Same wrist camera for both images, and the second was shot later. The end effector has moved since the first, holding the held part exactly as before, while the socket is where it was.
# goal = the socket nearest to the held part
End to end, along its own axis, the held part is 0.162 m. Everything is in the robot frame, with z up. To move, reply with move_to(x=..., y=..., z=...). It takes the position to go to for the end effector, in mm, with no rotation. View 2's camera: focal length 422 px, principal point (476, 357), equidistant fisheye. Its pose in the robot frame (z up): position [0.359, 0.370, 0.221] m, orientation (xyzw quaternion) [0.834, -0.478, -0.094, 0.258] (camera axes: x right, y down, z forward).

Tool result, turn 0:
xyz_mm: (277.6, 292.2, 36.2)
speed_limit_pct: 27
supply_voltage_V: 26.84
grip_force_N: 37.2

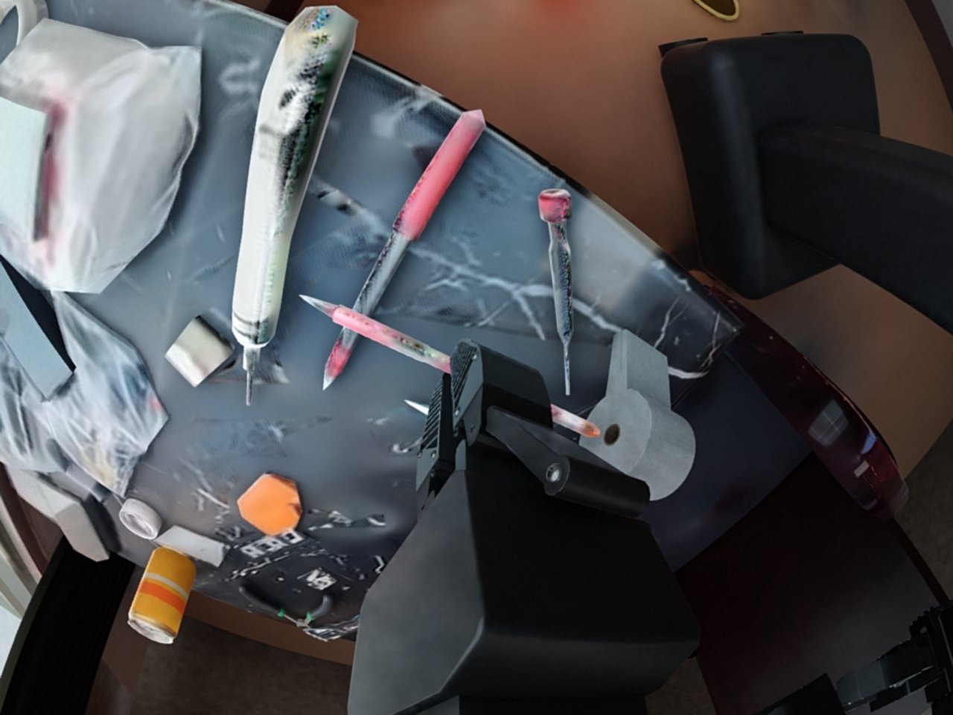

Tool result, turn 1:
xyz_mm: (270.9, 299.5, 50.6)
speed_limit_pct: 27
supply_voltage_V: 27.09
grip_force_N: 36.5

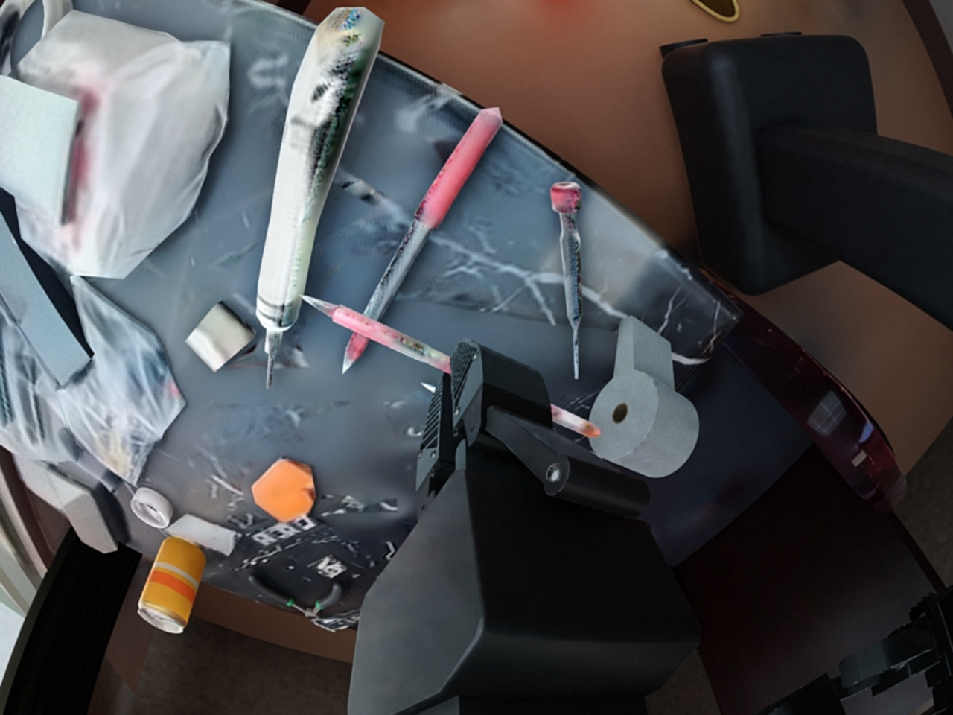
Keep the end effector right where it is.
move_to(x=270.9, y=299.5, z=50.6)

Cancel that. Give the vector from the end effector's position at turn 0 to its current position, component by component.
(-6.7, 7.3, 14.4)

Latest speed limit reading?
27%

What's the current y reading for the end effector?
299.5 mm
